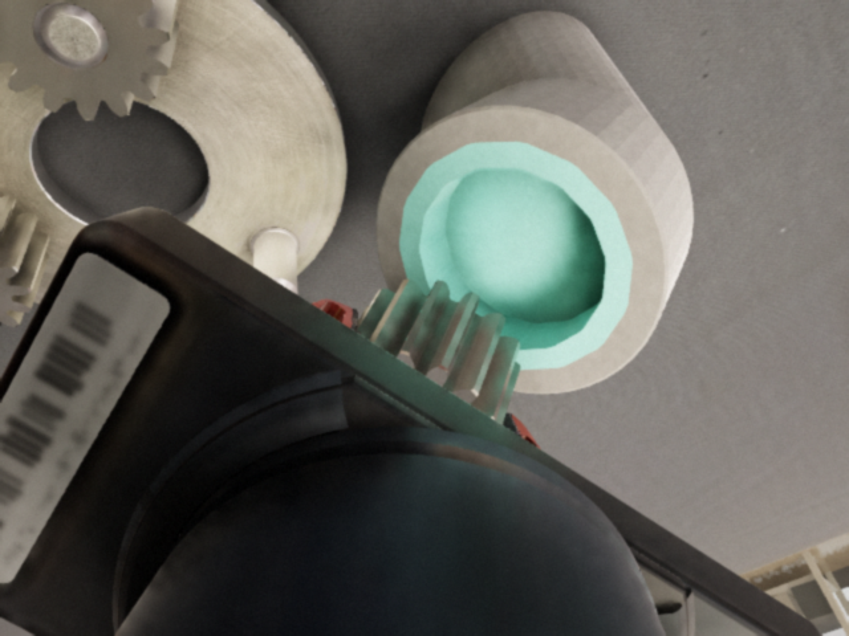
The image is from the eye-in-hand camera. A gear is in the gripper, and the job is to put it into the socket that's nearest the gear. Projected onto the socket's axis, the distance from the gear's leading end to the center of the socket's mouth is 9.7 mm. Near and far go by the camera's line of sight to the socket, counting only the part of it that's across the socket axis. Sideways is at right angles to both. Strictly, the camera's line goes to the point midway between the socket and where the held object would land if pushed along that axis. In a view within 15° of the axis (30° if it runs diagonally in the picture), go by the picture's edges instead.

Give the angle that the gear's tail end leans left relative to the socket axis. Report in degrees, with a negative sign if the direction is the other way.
-13.5

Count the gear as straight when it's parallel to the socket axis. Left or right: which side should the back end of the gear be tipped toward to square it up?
Left

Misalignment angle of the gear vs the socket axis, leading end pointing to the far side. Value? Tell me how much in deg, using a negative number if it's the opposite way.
-5.3

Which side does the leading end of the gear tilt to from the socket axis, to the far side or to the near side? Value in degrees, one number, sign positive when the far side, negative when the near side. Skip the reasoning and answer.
-5.3

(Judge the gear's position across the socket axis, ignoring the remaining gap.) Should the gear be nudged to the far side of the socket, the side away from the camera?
No

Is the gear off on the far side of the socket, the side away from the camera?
Yes

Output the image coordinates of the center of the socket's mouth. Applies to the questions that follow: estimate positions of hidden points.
[506, 264]

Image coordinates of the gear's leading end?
[440, 343]

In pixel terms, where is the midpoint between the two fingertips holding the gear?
[428, 366]

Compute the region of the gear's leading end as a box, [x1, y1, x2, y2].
[365, 277, 521, 399]

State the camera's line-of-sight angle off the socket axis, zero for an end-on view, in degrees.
32.0°

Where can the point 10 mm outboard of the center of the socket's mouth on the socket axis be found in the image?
[490, 280]

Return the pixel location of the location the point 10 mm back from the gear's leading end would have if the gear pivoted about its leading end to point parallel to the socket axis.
[422, 362]

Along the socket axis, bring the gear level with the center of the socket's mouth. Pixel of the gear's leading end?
[456, 325]
